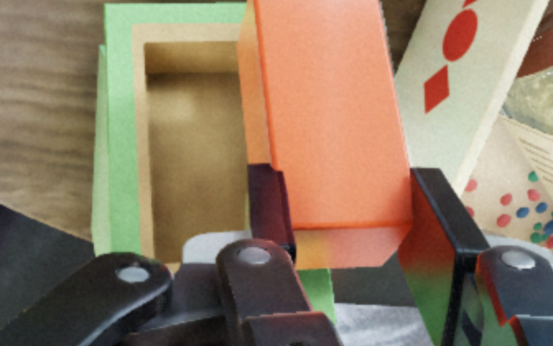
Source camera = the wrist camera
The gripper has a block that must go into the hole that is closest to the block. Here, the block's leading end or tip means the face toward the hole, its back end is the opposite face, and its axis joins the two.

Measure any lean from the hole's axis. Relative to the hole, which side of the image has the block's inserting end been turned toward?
Left

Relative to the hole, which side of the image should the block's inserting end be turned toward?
Right

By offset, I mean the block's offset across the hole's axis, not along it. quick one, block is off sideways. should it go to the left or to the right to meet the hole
to the left
